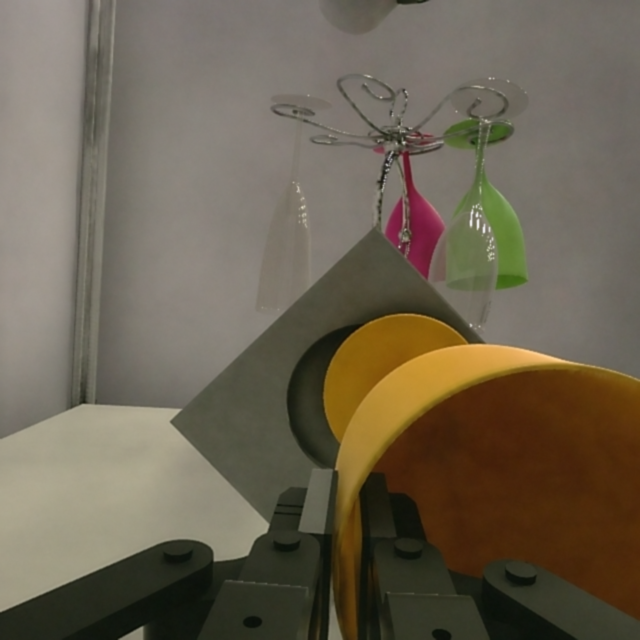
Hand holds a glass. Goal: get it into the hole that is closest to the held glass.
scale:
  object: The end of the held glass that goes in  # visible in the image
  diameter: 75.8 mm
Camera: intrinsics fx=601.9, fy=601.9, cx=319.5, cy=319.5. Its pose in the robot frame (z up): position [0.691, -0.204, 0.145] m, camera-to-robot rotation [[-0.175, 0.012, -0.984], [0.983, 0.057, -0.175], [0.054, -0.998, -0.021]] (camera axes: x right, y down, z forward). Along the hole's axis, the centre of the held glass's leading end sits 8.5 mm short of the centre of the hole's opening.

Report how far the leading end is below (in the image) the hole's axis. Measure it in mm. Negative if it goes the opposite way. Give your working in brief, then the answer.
Leading end at (404, 394), hole at (365, 402)
Gap along the axis ≈ 8.5 mm
Pushed straight in, it lands at (401, 391)
Its miss has a component of 11.0 px up in the image
Scale that way ≈ 2.06 px/mm
Offset = 11.0 / 2.06 = 5.3 mm
Answer: -5.3
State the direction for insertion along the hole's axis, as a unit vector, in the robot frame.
[-0.98, -0.21, 0.00]
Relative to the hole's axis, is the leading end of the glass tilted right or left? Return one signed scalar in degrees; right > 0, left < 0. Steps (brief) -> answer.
Leading end at (404, 394)
50 mm back along its center line: (426, 421)
If it were straight, that would be at (427, 413)
The difference has a component of 1.4 px left
At about 2.56 px/mm, that's 1.4 / 2.56 = 0.5 mm
Its back end leans asin(0.5 / 50) = 1° that way, so its leading end points right
Answer: 1
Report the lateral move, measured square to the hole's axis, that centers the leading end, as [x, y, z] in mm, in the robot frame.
[3.6, -16.6, -6.2]
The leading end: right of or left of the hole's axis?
right
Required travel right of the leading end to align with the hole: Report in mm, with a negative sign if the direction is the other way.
-17.3
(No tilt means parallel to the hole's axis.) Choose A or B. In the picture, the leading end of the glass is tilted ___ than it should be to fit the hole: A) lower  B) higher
B
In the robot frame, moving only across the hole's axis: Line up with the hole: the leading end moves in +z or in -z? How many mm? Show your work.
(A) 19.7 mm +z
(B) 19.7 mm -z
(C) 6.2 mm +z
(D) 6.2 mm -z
Move right ≈ -17.3 mm, along [-0.21, 0.98, 0.05]
Move down in the image ≈ 5.3 mm, along [-0.01, 0.05, -1.00]
z: -17.3 × 0.05 + 5.3 × -1.0 = -6.2 mm
Answer: D
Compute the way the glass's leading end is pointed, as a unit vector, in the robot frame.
[-0.98, -0.21, 0.06]
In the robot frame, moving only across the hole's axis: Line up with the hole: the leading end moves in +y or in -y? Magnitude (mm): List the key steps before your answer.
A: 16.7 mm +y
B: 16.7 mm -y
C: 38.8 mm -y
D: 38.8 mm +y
Move right ≈ -17.3 mm, along [-0.21, 0.98, 0.05]
Move down in the image ≈ 5.3 mm, along [-0.01, 0.05, -1.00]
y: -17.3 × 0.98 + 5.3 × 0.05 = -16.7 mm
Answer: B
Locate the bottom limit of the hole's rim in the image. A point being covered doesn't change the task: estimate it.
(365, 481)
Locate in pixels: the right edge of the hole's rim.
(443, 402)
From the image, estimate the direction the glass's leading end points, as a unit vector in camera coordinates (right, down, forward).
[-0.03, -0.09, 1.00]
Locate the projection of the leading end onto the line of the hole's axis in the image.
(367, 405)
